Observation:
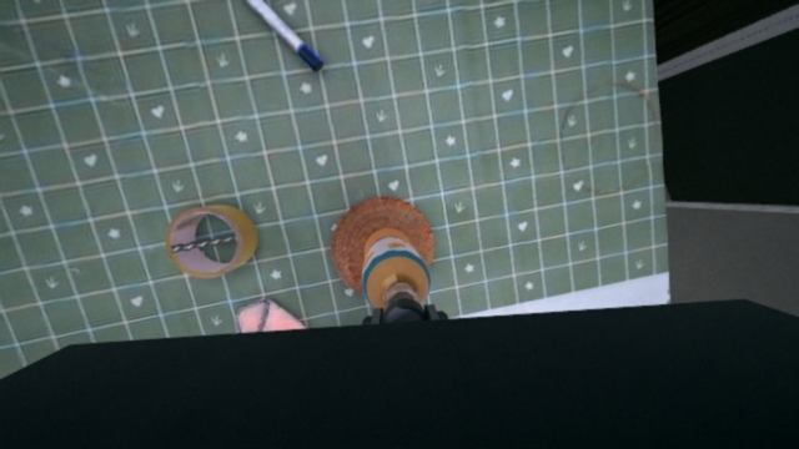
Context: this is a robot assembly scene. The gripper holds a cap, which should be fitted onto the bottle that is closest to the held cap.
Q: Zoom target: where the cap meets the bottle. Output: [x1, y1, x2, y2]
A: [350, 250, 480, 380]
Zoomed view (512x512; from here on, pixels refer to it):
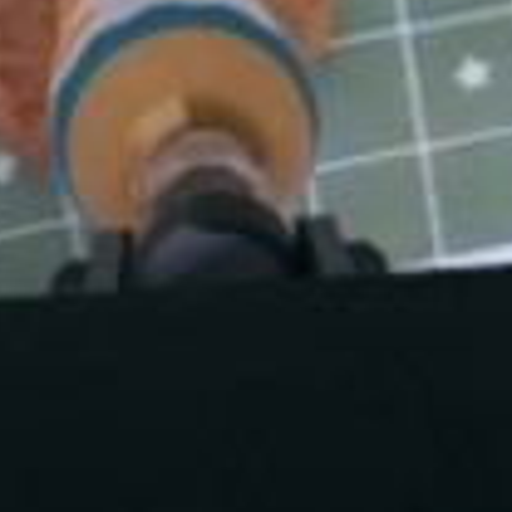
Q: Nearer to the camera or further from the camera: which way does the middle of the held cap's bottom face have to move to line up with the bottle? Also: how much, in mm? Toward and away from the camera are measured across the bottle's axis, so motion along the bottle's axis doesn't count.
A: Nearer, 6.4 mm
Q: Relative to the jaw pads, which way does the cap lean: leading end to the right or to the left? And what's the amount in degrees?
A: Unclear from this view: somewhere between 24 degrees left and 5 degrees right. I'd look again from closer, or from another side.
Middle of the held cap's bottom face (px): [216, 261]
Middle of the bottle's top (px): [208, 217]
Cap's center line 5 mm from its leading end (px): [217, 274]
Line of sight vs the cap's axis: 27 degrees
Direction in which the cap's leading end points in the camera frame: [-0.03, -0.14, 0.99]
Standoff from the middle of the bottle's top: 5.1 mm
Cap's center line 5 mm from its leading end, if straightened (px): [219, 273]
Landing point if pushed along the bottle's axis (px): [213, 249]
